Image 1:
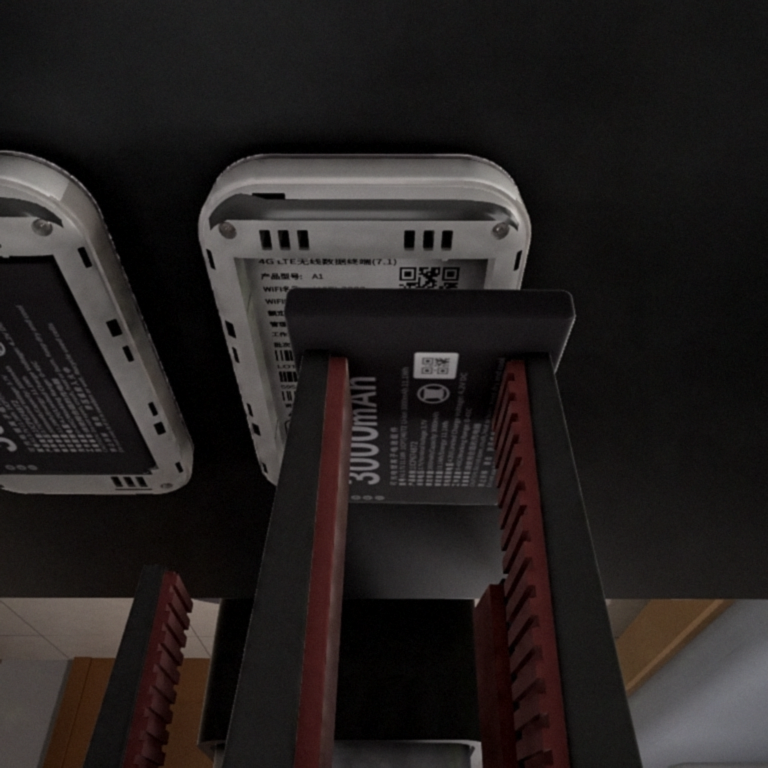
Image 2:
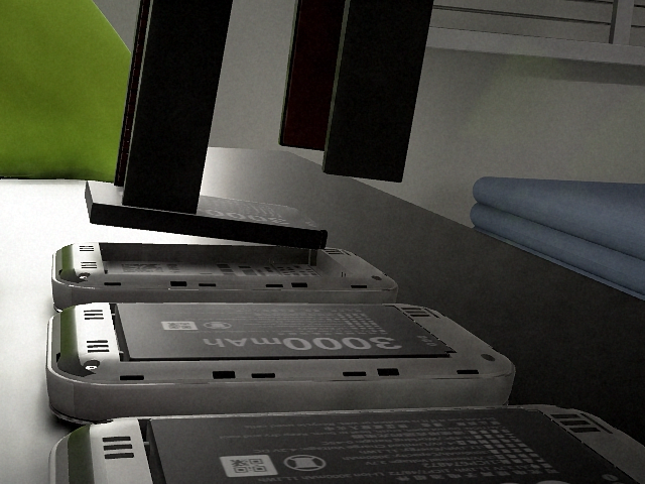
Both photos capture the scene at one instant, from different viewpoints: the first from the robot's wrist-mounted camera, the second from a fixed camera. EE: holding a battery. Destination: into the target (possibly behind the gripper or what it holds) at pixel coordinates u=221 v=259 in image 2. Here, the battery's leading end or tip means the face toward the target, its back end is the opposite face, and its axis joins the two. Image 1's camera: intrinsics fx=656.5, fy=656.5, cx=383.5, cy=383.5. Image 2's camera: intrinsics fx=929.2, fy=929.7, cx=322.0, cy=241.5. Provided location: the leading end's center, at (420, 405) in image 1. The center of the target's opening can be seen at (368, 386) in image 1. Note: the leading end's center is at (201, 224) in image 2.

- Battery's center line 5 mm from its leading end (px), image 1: (420, 425)
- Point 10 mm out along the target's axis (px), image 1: (367, 421)
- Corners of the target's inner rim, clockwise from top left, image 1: (231, 254), (498, 255), (459, 475), (281, 474)
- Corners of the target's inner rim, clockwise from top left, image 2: (96, 242), (316, 247), (357, 278), (103, 275)
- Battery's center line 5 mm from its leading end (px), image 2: (203, 209)
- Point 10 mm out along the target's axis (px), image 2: (223, 230)
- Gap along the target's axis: 10 mm
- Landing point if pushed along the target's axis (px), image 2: (199, 252)
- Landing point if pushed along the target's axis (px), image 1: (418, 371)
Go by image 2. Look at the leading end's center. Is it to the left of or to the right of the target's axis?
Left
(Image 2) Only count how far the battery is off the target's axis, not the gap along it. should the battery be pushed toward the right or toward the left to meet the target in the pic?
toward the right
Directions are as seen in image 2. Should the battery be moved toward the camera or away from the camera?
toward the camera
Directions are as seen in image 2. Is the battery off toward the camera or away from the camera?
away from the camera
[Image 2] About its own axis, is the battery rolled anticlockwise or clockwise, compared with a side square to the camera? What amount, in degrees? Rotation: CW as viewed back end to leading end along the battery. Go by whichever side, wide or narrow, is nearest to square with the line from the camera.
10° anticlockwise
